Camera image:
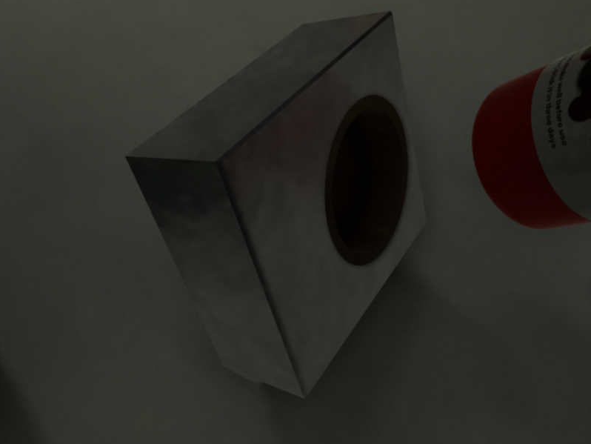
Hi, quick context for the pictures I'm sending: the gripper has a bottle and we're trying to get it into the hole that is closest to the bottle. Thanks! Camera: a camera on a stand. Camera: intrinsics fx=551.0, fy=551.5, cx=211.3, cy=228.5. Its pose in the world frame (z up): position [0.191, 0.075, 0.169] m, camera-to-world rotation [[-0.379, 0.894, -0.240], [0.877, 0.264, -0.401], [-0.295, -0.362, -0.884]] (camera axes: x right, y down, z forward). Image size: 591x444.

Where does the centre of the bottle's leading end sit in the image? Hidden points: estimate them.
x=517, y=158
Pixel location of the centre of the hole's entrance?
x=370, y=181
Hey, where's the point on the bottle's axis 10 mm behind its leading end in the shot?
x=563, y=145
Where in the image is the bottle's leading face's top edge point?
x=507, y=91
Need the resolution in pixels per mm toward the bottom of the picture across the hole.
4.4
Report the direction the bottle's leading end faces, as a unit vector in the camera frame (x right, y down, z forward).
[-0.41, 0.15, 0.90]
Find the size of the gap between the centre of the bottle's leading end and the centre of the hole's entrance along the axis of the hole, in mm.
27
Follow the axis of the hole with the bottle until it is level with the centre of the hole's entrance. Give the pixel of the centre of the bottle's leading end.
x=397, y=154
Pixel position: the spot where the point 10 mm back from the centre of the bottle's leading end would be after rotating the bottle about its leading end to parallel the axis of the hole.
x=571, y=160
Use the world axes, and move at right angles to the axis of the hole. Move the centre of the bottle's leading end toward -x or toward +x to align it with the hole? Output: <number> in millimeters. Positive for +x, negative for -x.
12
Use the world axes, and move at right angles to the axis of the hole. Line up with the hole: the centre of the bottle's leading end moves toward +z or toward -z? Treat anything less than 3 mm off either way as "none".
+z
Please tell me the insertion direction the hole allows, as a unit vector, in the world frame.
[0.00, -0.94, -0.34]
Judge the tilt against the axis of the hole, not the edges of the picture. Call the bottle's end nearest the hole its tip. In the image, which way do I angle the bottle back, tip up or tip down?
Tip up
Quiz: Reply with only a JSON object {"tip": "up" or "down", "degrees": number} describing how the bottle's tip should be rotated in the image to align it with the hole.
{"tip": "up", "degrees": 17}
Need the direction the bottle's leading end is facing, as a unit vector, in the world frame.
[0.08, -0.68, -0.73]
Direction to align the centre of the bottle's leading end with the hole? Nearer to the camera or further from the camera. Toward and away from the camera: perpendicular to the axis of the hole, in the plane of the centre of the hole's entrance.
Nearer
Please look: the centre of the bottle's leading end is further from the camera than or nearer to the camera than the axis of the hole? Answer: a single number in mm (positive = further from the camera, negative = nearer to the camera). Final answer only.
13
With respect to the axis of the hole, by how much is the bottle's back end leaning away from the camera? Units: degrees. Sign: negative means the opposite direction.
-22
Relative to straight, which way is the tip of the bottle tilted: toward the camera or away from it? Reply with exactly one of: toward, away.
away
